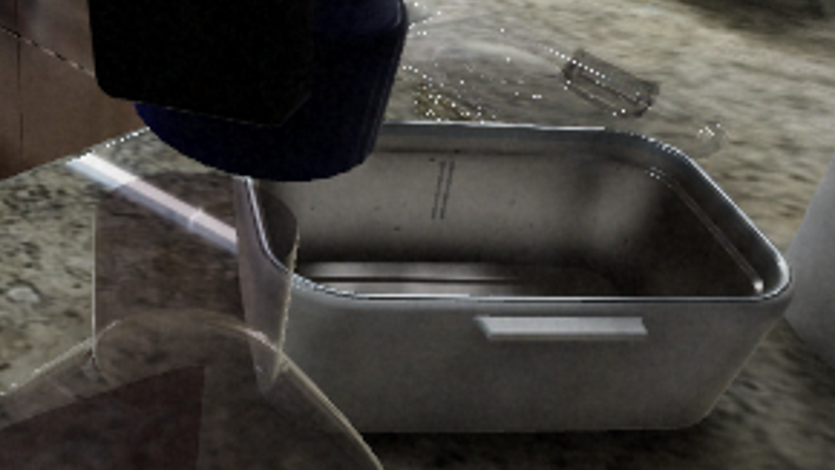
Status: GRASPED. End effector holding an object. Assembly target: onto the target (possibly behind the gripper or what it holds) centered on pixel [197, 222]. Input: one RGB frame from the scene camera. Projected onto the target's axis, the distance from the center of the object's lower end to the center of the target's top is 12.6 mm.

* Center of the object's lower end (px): (256, 107)
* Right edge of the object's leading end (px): (378, 129)
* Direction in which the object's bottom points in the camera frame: [-0.18, 0.73, 0.65]
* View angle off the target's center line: 58.4°
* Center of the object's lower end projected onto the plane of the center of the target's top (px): (247, 196)
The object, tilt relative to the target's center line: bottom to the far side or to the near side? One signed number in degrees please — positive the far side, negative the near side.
5.4
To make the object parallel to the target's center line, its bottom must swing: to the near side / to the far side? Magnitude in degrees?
Near side, 5.4°
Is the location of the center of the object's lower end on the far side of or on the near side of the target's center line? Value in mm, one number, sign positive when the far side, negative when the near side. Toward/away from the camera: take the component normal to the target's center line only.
7.5
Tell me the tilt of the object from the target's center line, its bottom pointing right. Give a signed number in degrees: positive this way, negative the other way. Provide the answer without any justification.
-5.4
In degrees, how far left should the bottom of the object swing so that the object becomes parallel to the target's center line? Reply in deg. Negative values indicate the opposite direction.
-5.4
